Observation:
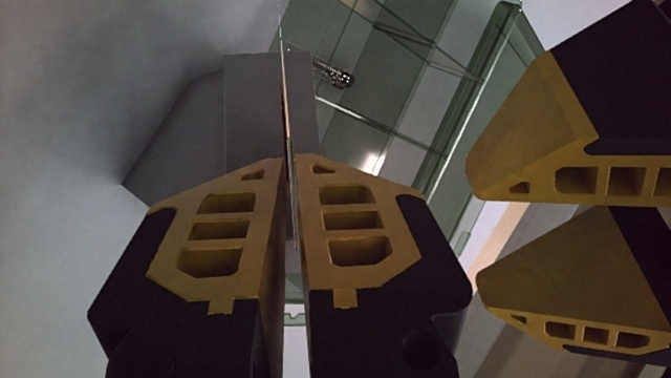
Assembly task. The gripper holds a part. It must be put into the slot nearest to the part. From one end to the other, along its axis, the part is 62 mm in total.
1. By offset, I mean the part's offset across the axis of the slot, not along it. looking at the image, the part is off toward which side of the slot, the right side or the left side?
the right side

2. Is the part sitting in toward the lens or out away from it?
in
